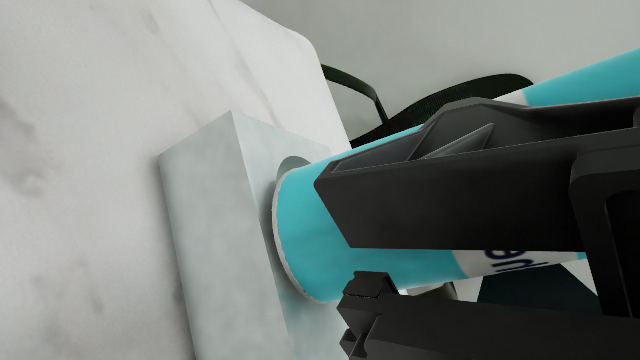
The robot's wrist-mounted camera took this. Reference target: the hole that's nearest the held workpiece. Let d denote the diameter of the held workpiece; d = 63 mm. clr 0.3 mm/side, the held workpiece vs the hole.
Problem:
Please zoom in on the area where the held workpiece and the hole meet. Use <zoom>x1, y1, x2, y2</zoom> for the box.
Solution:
<zoom>120, 0, 480, 360</zoom>
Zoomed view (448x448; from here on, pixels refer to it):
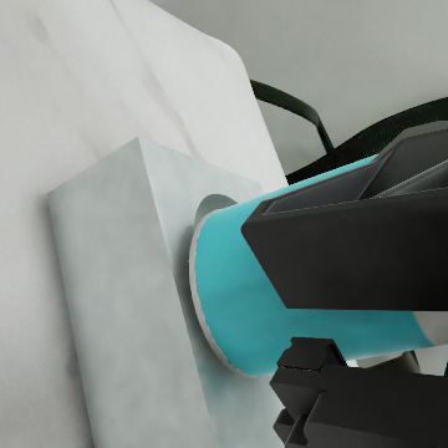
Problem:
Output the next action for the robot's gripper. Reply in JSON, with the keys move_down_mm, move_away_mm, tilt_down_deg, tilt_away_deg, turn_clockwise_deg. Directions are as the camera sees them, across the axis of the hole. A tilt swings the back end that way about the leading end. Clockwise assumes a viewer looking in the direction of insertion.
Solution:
{"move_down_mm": -8.9, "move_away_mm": 17.8, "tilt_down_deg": -6, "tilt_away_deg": 1, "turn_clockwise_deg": 0}
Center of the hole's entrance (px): (243, 264)
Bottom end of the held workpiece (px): (240, 291)
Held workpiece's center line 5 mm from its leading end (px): (251, 288)
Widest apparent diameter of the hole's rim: 157 px
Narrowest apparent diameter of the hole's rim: 73 px
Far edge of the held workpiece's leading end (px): (273, 275)
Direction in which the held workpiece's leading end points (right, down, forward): [-0.85, 0.28, 0.45]
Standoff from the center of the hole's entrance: 3.8 mm
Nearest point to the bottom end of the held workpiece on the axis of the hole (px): (251, 261)
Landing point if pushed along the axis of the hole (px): (232, 294)
